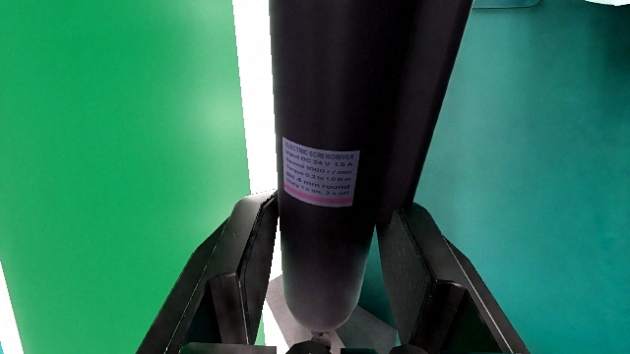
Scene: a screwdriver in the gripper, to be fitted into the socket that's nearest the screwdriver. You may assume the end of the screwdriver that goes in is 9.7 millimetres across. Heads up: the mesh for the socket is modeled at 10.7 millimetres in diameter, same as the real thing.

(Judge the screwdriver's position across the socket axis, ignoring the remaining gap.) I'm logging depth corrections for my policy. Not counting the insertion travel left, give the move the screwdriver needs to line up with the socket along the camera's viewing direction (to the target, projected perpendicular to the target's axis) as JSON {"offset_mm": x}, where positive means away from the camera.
{"offset_mm": -6.7}
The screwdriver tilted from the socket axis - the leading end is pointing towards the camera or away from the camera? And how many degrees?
1 degree towards
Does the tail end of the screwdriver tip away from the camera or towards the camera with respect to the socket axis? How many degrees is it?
1 degree away
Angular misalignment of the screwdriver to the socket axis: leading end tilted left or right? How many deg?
11 degrees left
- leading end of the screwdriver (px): (317, 328)
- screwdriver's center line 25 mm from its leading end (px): (320, 301)
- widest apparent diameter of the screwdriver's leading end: 16 px
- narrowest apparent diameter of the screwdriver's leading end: 16 px
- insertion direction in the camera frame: [0.14, 0.77, 0.62]
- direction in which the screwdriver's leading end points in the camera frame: [-0.04, 0.83, 0.56]
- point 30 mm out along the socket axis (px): (311, 316)
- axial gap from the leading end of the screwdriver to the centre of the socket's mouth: 1.3 mm
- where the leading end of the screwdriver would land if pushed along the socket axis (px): (318, 330)
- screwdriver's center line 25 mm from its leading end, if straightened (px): (310, 305)
